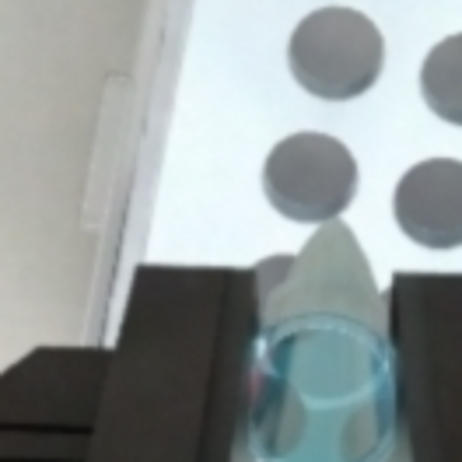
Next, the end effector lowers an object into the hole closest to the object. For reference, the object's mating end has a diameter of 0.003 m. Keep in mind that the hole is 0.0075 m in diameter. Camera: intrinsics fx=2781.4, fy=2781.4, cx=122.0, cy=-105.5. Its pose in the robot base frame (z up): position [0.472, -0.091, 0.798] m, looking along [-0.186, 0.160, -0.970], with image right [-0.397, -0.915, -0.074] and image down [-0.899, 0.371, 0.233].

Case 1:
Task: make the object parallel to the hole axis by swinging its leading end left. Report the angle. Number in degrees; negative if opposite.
0.8

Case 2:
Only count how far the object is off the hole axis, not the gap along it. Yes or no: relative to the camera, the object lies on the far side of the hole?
Yes

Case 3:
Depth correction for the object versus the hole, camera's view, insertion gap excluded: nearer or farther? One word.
nearer

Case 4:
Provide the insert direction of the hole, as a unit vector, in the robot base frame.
[0.00, 0.00, -1.00]

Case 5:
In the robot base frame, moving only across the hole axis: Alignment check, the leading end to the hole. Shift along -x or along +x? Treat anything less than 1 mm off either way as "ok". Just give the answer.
+x

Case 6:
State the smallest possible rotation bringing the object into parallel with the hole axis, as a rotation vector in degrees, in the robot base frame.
[-4, -12, 0]

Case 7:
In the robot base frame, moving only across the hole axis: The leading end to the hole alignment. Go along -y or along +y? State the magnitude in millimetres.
+y, 0.8 mm

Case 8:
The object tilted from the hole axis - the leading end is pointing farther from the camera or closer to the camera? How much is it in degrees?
Farther, 12.9 degrees

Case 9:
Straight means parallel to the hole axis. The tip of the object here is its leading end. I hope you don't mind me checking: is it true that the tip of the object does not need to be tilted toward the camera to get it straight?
No

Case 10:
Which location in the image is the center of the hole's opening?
(310, 177)

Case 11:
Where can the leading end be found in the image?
(335, 225)

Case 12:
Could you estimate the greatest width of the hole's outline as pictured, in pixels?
95 px

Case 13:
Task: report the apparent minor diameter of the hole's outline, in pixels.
90 px

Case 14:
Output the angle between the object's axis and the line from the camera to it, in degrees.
7.4 degrees

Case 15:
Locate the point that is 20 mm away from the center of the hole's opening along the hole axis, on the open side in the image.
(308, 268)

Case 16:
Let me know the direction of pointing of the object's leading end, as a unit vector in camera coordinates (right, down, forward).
[0.09, -0.01, 1.00]

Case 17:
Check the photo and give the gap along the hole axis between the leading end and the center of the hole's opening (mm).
3.4 mm

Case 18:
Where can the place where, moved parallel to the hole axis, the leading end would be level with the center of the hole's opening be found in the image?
(335, 210)
